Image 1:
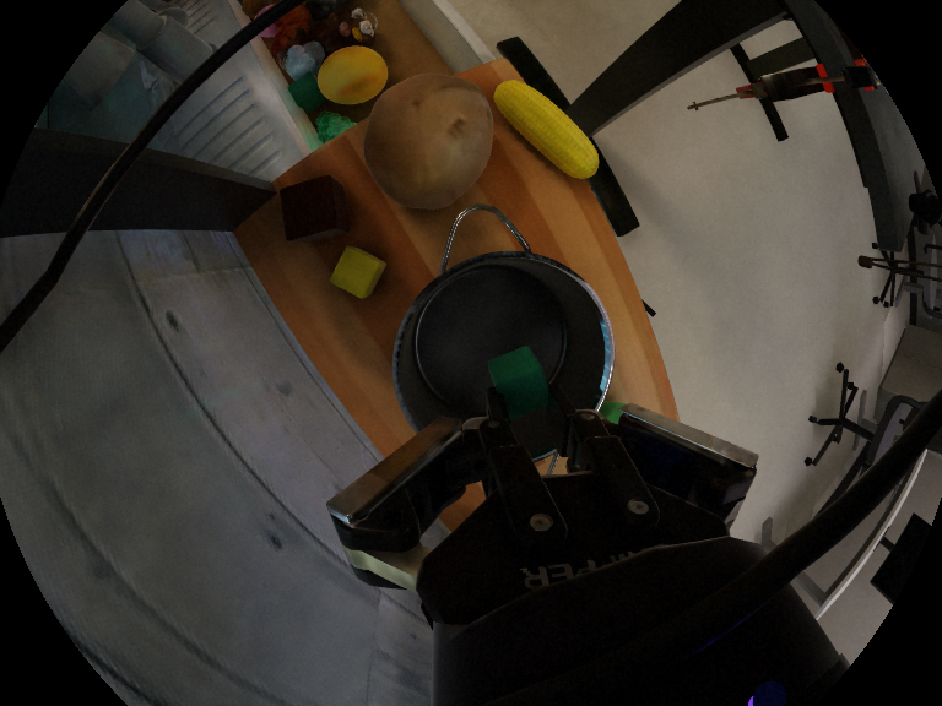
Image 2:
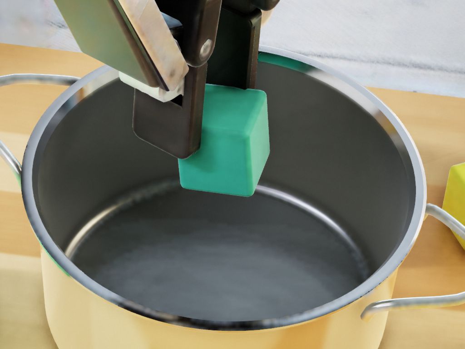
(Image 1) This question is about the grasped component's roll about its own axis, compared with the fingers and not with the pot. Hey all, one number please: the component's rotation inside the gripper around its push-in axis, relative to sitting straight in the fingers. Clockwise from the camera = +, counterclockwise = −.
-19.5°

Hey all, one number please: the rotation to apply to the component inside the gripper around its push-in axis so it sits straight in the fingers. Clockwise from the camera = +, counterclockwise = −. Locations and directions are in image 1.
19.5°

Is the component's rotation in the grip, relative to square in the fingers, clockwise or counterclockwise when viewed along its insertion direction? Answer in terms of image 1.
Counterclockwise

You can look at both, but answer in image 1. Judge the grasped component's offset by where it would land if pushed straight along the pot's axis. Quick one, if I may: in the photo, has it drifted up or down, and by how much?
Up, 1 mm

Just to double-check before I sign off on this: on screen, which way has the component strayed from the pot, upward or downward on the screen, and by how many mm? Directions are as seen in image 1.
Upward, 1 mm

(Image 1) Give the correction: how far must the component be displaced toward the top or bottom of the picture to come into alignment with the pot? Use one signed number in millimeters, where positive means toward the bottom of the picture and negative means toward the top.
+1 mm

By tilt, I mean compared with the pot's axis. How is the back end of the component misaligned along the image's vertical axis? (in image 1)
Tilted down

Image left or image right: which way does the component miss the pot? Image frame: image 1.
Image right

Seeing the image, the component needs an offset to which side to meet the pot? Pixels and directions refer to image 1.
The left

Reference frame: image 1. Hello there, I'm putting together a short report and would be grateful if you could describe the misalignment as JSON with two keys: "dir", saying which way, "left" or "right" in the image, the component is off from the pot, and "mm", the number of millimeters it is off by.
{"dir": "right", "mm": 1}
